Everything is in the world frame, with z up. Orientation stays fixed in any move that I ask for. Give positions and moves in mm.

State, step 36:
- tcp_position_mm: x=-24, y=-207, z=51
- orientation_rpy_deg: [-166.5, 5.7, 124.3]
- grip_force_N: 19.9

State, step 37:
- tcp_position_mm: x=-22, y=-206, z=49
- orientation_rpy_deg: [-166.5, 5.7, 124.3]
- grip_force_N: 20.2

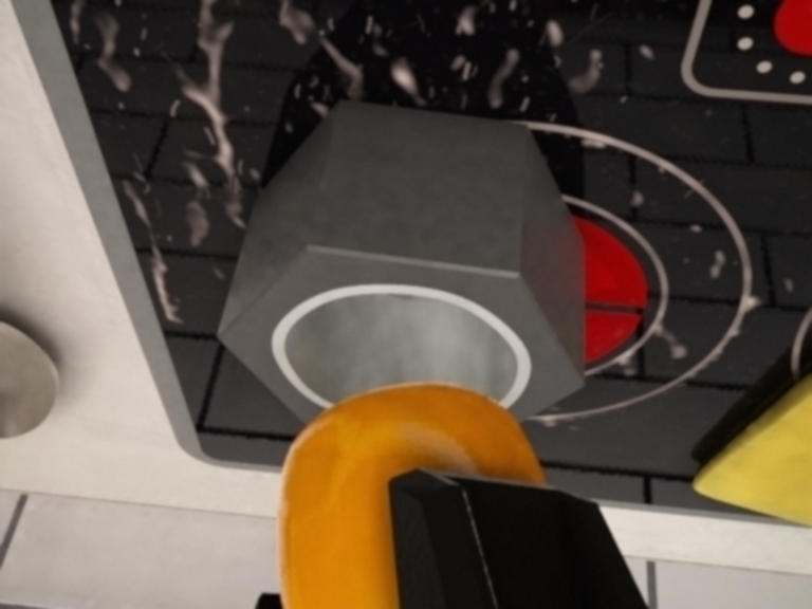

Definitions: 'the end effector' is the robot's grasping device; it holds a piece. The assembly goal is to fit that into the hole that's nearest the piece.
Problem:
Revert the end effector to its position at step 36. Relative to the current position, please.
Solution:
x=-2, y=-1, z=2
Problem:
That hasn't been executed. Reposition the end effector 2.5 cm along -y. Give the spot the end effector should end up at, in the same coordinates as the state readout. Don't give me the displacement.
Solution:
x=-22, y=-231, z=49
